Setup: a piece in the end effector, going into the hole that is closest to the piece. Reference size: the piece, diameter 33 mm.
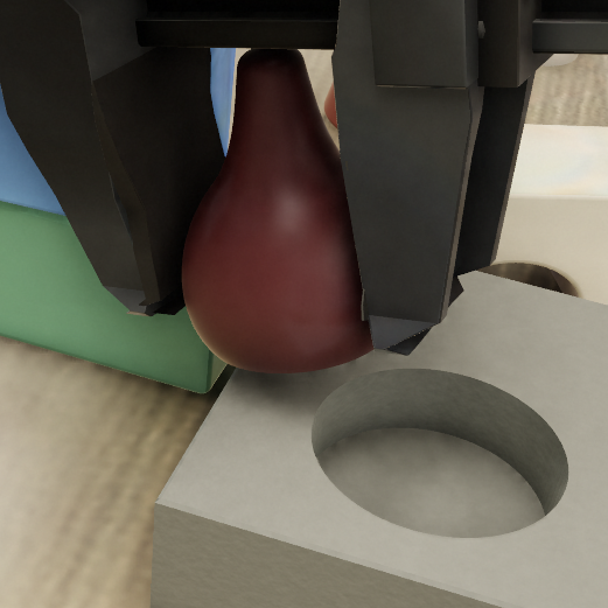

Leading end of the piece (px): [300, 330]
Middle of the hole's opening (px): [440, 446]
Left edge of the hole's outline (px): [312, 422]
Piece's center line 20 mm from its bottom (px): [285, 200]
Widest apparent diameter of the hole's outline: 262 px
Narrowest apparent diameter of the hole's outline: 162 px
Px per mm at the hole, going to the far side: 4.2
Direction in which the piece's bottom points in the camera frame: [0.11, 0.80, 0.59]
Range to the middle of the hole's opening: 18.1 cm
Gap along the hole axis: 8 mm
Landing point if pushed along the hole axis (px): [294, 375]
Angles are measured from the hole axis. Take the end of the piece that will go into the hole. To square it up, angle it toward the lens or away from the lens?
Away from the lens
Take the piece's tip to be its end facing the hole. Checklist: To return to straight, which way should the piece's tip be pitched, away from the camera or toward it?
The tip should be pitched 7° away from the camera.
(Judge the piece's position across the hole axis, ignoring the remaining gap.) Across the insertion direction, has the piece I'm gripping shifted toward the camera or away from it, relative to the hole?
It has shifted away from the camera.
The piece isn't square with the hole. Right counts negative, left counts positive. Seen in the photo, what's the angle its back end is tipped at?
14°
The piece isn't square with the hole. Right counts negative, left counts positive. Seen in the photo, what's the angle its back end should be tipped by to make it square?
-14°
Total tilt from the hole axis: 16 deg
